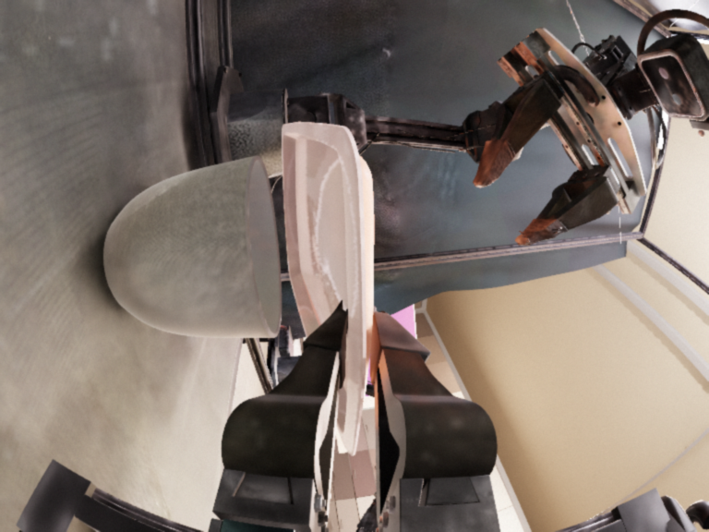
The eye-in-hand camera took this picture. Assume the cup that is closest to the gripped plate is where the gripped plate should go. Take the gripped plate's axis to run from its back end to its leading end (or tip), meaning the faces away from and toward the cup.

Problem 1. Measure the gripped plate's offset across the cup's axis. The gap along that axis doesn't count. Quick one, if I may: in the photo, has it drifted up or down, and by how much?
Down, 2.2 mm
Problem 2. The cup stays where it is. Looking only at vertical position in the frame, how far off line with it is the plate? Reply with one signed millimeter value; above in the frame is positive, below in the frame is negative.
-2.2 mm
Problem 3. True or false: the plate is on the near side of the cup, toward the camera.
True
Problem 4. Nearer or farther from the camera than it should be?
nearer
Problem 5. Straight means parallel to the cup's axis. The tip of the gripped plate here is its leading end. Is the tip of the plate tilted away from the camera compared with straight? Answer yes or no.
no
